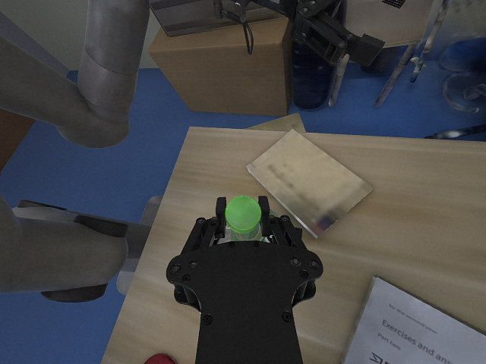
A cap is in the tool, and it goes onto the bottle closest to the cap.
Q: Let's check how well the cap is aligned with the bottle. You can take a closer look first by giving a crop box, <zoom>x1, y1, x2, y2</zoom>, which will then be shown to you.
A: <zoom>190, 160, 290, 260</zoom>
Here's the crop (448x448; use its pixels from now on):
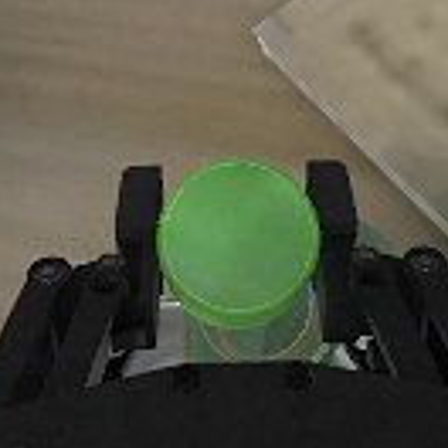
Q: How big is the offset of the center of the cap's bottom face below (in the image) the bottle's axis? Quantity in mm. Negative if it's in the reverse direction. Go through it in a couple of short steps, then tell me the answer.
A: Leading end at (236,251), bottle at (256,301)
Gap along the axis ≈ 4.7 mm
Pushed straight on, it lands at (242,256)
Its miss has a component of 46.3 px up in the image
Scale that way ≈ 5.02 px/mm
Offset = 46.3 / 5.02 = 9.2 mm
Answer: -9.2
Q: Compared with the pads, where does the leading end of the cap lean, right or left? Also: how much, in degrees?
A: 0°
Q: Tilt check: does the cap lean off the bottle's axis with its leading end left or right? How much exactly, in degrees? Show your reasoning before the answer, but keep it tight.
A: Leading end at (236,251)
10 mm back along its center line: (236,241)
If it were straight, that would be at (223,241)
The difference has a component of 13.0 px right
At about 5.15 px/mm, that's 13.0 / 5.15 = 2.5 mm
Its rear end leans asin(2.5 / 10) = 14° that way, so its leading end points left
Answer: Left, 14°
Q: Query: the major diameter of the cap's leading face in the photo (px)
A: 152 px
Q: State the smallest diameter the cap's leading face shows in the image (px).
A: 151 px
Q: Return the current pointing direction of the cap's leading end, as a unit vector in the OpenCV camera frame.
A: [0.00, 0.35, 0.94]
